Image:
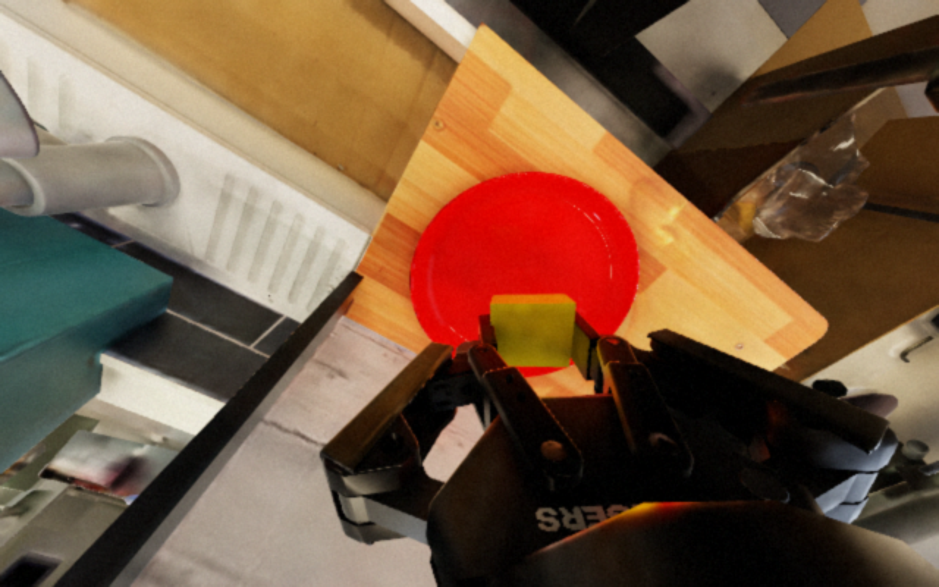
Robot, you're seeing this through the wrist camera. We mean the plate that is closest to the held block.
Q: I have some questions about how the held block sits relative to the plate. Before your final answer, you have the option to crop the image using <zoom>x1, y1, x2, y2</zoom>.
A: <zoom>330, 30, 830, 530</zoom>
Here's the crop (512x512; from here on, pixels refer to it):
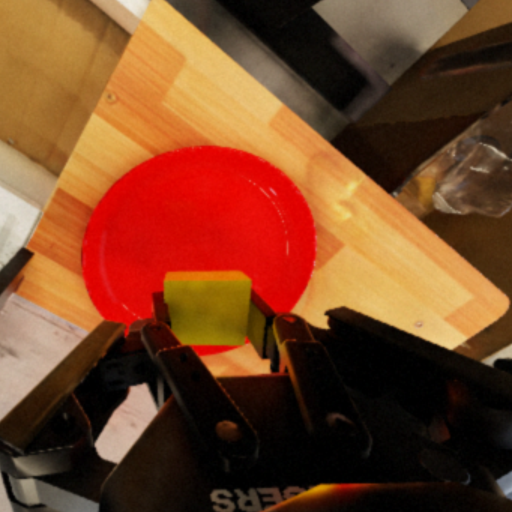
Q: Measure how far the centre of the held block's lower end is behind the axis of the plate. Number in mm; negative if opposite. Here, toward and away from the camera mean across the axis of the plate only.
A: -14
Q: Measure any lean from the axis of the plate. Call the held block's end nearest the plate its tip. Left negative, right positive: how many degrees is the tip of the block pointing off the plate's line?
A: 5°
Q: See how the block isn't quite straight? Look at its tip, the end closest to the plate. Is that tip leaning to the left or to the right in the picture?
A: Right
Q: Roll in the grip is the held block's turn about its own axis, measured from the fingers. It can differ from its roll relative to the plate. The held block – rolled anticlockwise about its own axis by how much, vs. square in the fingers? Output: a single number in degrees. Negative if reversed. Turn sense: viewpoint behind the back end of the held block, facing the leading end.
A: 1
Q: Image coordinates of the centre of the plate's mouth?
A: [196, 269]
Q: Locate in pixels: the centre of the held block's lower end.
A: [202, 300]
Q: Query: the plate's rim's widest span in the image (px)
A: 232
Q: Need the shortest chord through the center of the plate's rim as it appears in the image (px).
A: 202
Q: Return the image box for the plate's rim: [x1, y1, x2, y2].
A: [83, 149, 313, 354]
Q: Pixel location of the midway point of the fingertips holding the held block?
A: [200, 303]
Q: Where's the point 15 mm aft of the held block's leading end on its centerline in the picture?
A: [204, 315]
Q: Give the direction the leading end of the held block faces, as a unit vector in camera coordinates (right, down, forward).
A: [0.12, -0.47, 0.87]
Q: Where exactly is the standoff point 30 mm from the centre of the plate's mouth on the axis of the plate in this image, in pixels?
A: [201, 289]
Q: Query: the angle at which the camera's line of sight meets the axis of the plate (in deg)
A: 28
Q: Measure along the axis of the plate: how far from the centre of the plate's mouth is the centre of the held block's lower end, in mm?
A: Can't tell exactly at this size: probably 61 to 86 mm. A closer look would help.
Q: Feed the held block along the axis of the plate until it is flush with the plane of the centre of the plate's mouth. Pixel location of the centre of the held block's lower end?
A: [190, 254]
